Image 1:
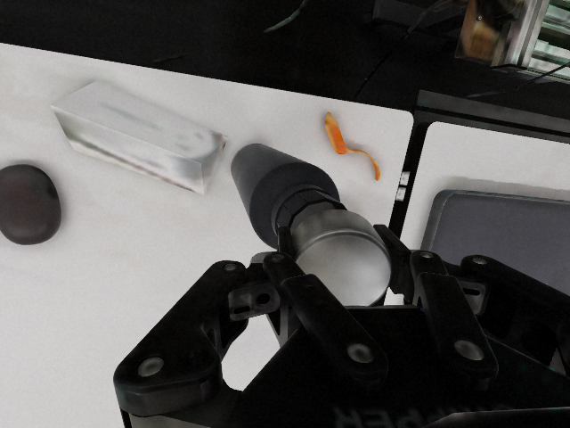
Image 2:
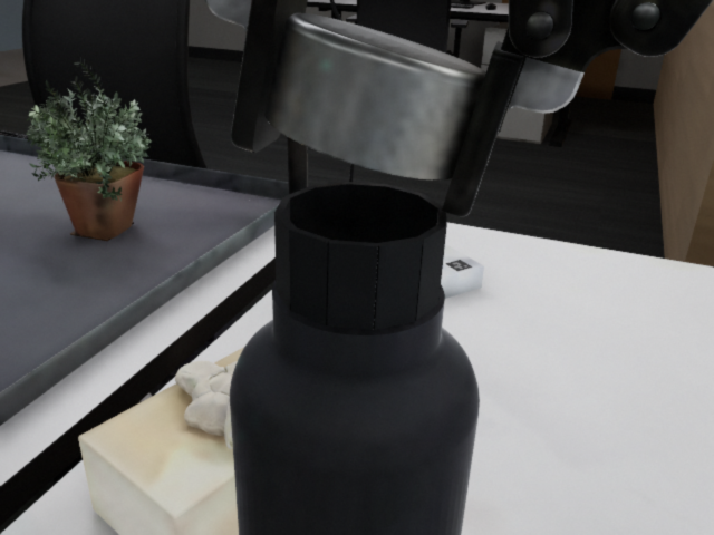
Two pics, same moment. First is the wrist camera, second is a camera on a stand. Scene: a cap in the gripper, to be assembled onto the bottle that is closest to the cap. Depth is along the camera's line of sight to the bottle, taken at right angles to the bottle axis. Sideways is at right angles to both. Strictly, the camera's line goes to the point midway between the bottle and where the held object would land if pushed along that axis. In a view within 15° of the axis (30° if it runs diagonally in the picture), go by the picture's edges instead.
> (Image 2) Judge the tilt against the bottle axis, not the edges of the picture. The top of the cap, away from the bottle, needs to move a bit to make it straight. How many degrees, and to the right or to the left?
14.4° to the left
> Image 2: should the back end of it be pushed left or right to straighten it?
left
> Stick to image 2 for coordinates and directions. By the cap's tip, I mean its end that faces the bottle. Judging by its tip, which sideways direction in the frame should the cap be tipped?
Right
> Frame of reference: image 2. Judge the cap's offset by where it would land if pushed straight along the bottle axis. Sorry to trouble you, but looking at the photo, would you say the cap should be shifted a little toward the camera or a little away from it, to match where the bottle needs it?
toward
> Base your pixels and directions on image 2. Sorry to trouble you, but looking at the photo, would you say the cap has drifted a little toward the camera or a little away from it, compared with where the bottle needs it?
away
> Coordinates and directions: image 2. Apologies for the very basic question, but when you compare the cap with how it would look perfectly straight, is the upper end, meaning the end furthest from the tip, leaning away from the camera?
Yes
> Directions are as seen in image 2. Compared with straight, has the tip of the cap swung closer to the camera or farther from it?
closer
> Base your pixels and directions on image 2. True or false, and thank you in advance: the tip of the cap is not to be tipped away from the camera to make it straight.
False
